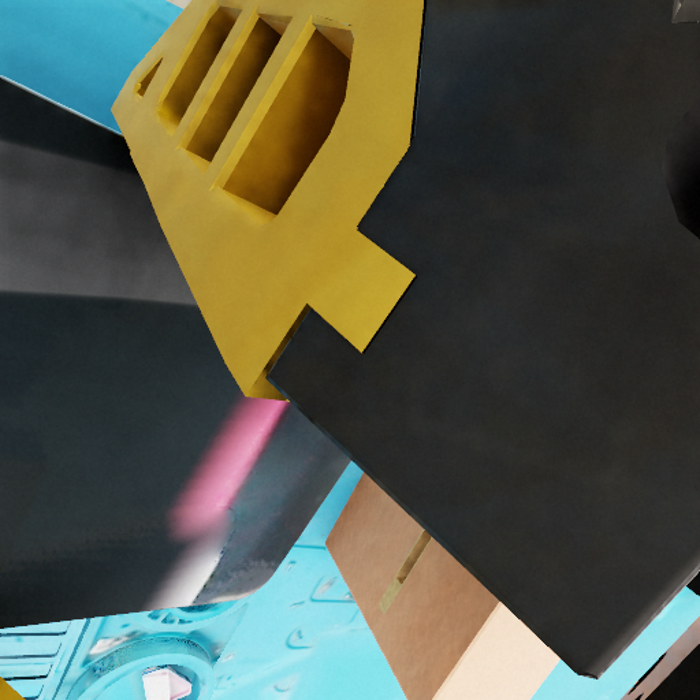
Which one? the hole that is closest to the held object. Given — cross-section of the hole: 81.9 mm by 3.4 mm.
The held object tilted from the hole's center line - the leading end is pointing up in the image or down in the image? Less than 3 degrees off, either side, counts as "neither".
neither

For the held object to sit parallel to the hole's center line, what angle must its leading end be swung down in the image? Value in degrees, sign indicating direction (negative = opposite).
1.1

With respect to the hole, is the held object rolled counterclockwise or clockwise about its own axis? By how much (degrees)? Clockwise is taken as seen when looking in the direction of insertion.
0.9 degrees clockwise

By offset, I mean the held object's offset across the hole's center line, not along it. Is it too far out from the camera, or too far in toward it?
Too far out from the camera, 4.4 mm.

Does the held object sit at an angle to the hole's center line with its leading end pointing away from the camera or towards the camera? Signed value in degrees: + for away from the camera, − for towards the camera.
13.9

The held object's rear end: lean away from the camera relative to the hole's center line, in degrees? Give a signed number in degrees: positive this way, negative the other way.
-13.9
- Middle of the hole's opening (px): (477, 453)
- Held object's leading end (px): (350, 457)
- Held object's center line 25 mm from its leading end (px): (263, 448)
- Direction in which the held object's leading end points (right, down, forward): [0.64, 0.19, 0.74]
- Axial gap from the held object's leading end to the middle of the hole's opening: 33.3 mm
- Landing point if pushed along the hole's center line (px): (461, 474)
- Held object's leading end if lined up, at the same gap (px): (367, 433)
